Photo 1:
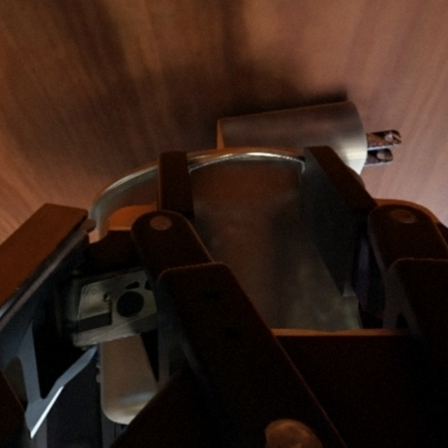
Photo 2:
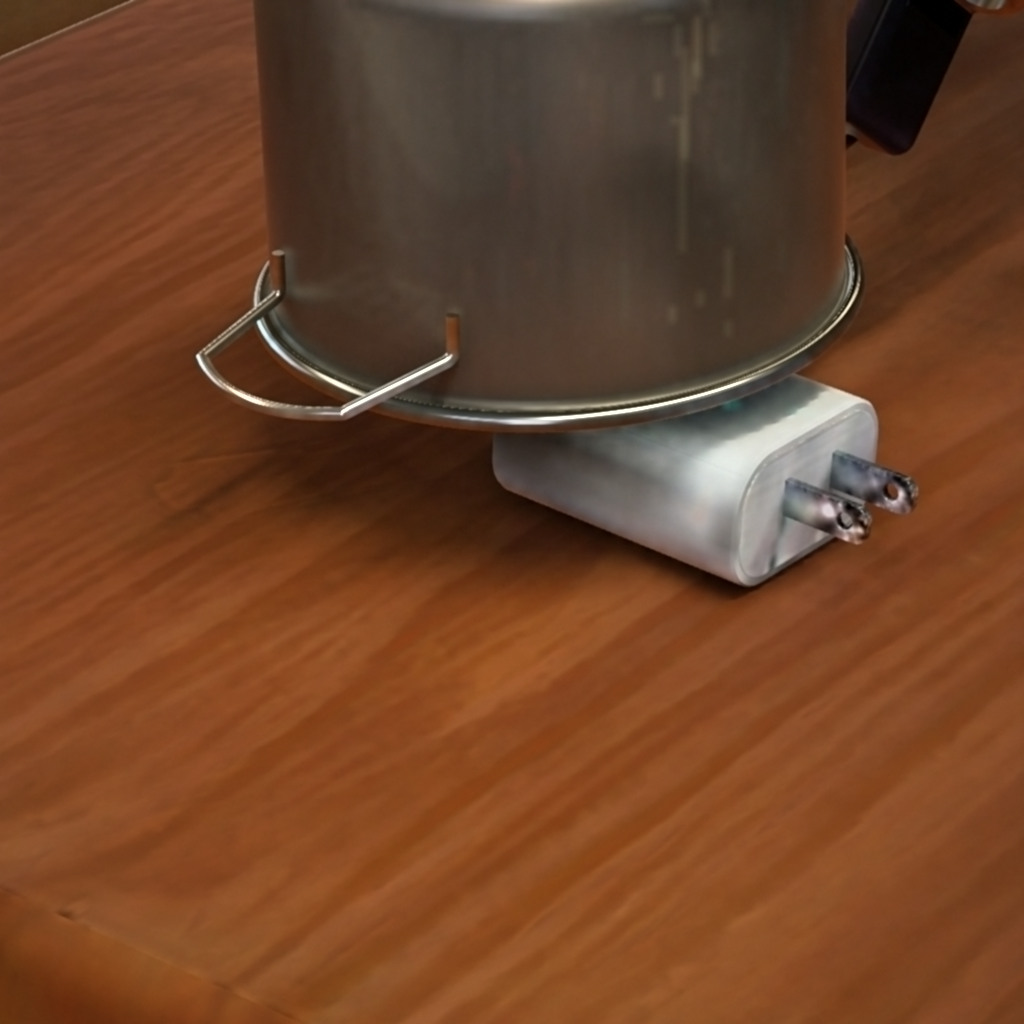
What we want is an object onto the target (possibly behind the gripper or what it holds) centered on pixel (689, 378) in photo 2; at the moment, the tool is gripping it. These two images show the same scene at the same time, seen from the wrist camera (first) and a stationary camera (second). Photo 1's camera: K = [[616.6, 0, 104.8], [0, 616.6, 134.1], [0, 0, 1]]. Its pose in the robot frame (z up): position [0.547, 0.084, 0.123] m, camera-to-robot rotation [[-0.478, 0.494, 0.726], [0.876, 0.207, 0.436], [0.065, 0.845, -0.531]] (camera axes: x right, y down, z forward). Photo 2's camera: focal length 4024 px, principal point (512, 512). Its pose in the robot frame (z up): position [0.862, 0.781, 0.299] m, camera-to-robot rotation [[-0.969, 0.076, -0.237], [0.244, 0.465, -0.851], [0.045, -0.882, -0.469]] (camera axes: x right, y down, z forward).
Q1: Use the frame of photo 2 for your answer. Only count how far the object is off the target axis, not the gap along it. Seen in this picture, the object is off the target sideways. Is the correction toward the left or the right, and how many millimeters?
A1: Toward the right, 21.4 mm
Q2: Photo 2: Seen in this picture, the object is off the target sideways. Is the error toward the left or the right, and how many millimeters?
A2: Toward the left, 21.4 mm
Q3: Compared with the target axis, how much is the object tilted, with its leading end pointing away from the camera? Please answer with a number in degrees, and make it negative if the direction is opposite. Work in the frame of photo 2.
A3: 1
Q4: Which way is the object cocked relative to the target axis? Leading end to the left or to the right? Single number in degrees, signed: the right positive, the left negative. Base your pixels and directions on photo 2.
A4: 5
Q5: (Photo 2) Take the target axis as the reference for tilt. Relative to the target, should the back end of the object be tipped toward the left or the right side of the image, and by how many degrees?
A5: Toward the right side, 5 degrees
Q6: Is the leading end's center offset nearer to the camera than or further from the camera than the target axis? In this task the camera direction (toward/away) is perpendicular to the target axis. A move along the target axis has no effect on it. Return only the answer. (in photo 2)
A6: Further
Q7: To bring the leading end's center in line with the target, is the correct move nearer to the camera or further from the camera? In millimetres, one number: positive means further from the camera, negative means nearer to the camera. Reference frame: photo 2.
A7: -15.2
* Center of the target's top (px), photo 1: (292, 183)
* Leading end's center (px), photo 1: (222, 207)
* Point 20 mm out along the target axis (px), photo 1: (306, 235)
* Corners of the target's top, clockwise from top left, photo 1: (226, 172), (369, 154), (352, 193), (225, 209)
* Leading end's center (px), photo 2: (558, 294)
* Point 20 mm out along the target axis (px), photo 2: (697, 261)
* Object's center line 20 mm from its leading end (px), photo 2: (554, 178)
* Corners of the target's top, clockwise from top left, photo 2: (509, 362), (625, 303), (870, 394), (758, 459)
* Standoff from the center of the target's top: 6.0 mm
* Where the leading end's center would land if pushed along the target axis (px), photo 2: (556, 328)
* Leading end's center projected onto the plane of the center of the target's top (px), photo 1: (219, 192)
